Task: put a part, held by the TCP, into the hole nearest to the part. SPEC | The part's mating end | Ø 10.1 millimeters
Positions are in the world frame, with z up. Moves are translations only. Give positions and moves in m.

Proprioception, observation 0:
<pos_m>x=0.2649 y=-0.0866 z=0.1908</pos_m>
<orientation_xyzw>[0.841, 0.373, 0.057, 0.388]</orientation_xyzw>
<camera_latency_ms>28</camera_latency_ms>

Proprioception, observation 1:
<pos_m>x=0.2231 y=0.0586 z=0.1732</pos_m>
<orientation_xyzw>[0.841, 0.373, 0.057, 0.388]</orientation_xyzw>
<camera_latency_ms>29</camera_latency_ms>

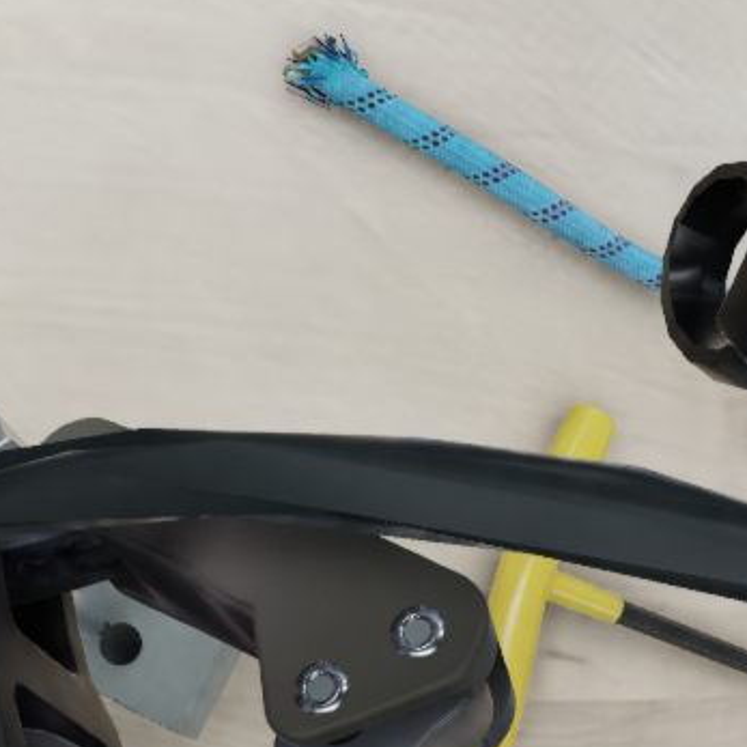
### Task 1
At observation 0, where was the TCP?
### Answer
x=0.2649 y=-0.0866 z=0.1908
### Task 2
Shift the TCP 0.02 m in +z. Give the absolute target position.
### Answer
x=0.2231 y=0.0586 z=0.1932
